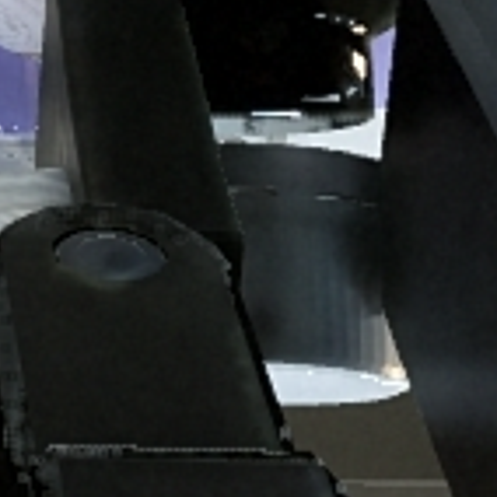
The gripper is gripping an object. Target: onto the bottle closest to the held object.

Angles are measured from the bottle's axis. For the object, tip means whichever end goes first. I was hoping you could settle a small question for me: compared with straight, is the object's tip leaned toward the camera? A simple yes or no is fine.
No

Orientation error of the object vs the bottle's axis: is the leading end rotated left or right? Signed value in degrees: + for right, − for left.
1

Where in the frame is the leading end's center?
(245, 174)

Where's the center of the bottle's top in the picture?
(252, 117)

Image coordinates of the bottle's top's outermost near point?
(252, 96)

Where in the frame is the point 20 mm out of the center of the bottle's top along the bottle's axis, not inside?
(260, 425)

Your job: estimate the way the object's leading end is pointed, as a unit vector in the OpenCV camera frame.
[0.06, -0.94, 0.33]

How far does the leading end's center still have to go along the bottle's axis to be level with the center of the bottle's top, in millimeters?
4 mm

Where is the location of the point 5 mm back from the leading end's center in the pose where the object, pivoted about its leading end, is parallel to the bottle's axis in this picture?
(247, 249)

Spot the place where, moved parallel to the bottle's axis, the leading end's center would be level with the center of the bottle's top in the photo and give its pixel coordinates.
(243, 117)

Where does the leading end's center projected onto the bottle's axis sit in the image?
(254, 173)
